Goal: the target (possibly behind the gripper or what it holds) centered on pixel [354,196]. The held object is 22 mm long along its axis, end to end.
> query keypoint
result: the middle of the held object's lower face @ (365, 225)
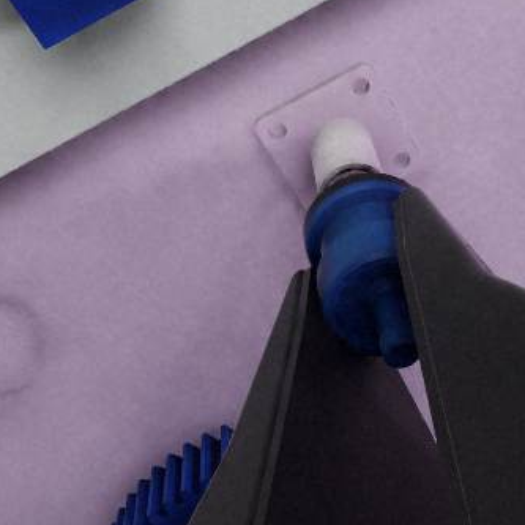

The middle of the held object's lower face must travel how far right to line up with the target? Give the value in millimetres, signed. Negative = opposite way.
-0.4
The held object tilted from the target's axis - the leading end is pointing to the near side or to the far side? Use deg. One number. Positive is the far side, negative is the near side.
-5
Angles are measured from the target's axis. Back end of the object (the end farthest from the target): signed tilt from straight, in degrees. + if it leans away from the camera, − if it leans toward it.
5°
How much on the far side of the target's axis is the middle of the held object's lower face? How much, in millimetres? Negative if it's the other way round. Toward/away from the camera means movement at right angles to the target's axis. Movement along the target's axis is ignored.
0.2
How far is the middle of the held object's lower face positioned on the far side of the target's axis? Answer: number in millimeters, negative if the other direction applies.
0.2
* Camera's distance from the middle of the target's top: 11.3 cm
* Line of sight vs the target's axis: 28°
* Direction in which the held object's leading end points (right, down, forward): [-0.16, -0.47, 0.87]
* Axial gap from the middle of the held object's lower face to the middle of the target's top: 7.0 mm
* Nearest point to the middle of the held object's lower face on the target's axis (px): (362, 224)
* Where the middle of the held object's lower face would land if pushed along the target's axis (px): (357, 197)
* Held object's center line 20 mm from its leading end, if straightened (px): (394, 327)
